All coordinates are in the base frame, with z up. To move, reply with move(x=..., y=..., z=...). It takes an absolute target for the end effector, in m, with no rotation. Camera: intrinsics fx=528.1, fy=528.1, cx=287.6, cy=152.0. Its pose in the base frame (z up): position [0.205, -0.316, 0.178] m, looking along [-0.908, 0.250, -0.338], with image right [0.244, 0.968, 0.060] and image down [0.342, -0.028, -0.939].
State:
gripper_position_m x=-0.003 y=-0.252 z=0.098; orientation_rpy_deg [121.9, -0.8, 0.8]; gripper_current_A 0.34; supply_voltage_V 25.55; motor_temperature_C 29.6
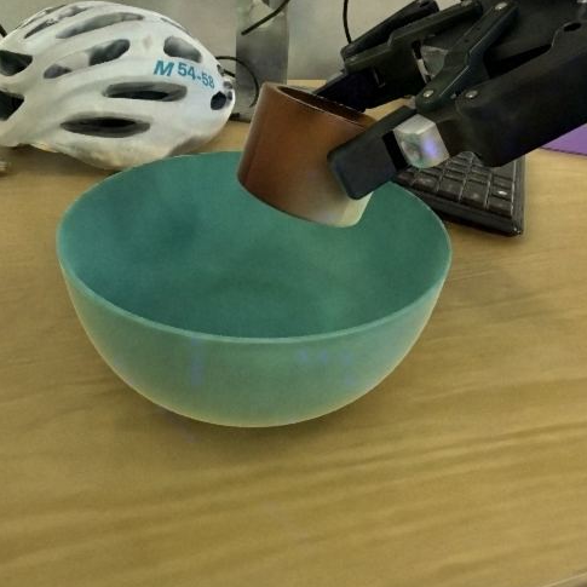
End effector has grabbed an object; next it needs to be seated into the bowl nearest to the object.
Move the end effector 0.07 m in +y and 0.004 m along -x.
move(x=-0.007, y=-0.182, z=0.098)
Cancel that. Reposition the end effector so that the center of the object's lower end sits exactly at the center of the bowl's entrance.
move(x=-0.007, y=-0.268, z=0.089)
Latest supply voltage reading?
25.55 V
